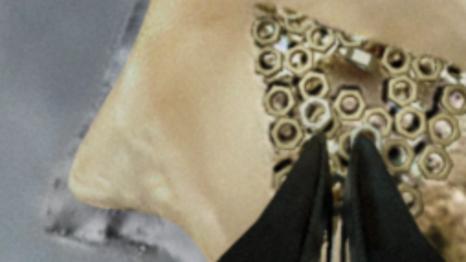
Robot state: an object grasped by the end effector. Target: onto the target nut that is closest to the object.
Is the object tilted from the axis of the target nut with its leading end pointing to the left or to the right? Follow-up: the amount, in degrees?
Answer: Hard to tell from this view: probably between 14° left and 15° right. I'd look again from closer, or from another side.
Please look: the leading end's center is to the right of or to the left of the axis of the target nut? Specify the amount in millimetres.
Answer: 2.7 mm right
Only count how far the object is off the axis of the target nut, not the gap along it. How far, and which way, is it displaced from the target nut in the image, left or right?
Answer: 2.7 mm right
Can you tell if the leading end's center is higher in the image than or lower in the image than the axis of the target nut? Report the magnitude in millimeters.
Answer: 3.9 mm lower
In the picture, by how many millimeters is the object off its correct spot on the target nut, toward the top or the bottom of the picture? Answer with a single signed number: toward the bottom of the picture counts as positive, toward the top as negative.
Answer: +3.9 mm
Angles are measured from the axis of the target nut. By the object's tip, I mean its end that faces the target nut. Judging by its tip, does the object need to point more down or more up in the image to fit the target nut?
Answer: down
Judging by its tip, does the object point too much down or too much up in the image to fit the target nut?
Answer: up
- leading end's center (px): (336, 189)
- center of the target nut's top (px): (326, 169)
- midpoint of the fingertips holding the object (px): (336, 162)
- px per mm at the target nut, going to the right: 3.9
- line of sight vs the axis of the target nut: 3°
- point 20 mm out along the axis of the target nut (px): (322, 173)
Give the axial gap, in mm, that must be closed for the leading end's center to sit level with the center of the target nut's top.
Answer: Unclear when looking along the axis: about 7 to 20 mm. A side view would settle it.
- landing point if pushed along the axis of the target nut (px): (337, 186)
